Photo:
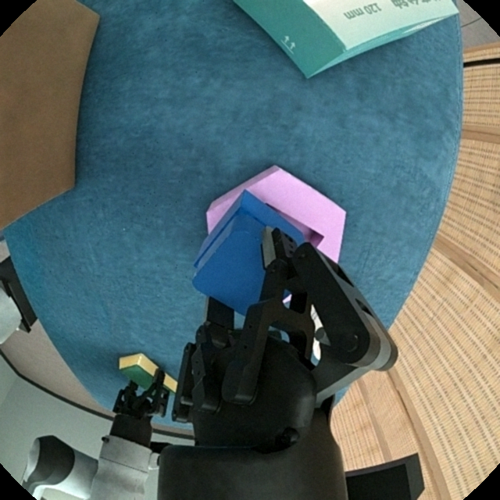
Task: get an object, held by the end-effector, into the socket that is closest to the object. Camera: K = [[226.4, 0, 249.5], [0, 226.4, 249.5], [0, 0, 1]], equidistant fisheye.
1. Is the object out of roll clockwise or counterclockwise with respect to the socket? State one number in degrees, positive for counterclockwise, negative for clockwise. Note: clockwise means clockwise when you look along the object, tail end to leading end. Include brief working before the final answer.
Across its leading end, its midline runs from (222, 216) to (279, 256)
Matched to the socket, that would run from (219, 221) to (282, 252)
So it's rolled about 8° clockwise
Answer: -8
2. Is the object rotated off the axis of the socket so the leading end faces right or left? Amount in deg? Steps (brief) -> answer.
Leading end at (252, 237)
50 mm back along its center line: (248, 272)
If it were straight, that would be at (253, 266)
The difference has a component of 6.2 px left
At about 1.4 px/mm, that's 6.2 / 1.4 = 4.4 mm
Its tail end leans asin(4.4 / 50) = 5° that way, so its leading end points right
Answer: Right, 5°
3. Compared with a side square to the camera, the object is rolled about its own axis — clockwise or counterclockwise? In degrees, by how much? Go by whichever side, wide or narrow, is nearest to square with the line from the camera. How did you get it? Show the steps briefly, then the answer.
Across its leading end, its midline runs from (222, 216) to (279, 256)
Square to the camera, that would run from (216, 234) to (287, 240)
So it's rolled about 33° clockwise
Answer: Clockwise, 33°
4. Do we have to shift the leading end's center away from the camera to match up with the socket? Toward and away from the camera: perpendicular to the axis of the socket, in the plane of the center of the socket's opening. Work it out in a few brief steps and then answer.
Leading end at (252, 237), socket at (277, 248)
Gap along the axis ≈ 15.8 mm
Pushed straight in, it lands at (251, 230)
Its miss has a component of 22.3 px towards the camera
Scale that way ≈ 0.92 px/mm
Offset = 22.3 / 0.92 = 24.2 mm
Answer: Yes
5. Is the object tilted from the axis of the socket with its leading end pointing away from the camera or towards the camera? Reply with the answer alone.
Towards
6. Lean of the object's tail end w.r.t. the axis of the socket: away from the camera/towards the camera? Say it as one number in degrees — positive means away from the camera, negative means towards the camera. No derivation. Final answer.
5
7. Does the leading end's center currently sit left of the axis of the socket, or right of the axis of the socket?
Left
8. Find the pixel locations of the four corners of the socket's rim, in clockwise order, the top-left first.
(265, 202), (324, 236), (287, 287), (230, 260)
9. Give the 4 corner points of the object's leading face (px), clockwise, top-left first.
(244, 188), (303, 233), (257, 276), (203, 241)
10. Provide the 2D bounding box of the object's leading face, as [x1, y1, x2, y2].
[203, 188, 303, 276]
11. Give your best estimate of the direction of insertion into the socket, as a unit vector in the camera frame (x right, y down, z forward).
[-0.01, -0.46, 0.89]
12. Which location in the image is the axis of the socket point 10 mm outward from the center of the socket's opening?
(278, 253)
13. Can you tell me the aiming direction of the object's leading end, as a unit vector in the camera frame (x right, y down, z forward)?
[0.06, -0.55, 0.83]
